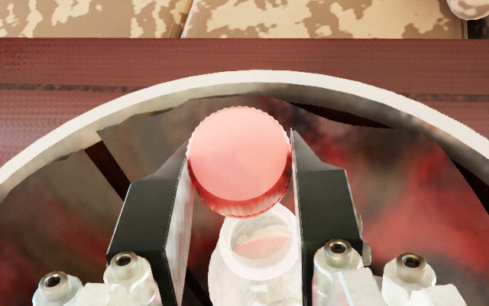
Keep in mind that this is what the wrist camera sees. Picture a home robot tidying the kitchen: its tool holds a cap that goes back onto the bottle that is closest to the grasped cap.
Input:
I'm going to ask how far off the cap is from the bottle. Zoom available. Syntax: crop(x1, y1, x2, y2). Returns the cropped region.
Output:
crop(100, 46, 360, 306)
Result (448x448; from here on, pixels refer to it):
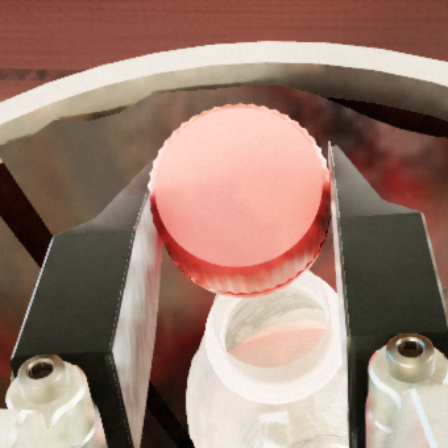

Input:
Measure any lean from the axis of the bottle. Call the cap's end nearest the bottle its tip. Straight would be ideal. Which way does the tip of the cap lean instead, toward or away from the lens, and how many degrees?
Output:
Away from the lens, 15°

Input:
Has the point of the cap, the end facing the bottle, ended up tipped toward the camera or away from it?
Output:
Away from it

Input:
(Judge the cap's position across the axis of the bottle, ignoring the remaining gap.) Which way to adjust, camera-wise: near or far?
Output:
Near.

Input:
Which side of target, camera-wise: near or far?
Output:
Far.
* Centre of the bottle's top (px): (275, 330)
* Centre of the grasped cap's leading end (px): (244, 215)
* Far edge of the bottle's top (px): (257, 268)
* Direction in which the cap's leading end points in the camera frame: [0.06, 0.32, 0.95]
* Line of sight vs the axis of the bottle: 24°
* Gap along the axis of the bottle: 44.8 mm
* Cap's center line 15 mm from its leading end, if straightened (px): (231, 169)
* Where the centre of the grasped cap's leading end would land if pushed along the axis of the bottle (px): (274, 314)
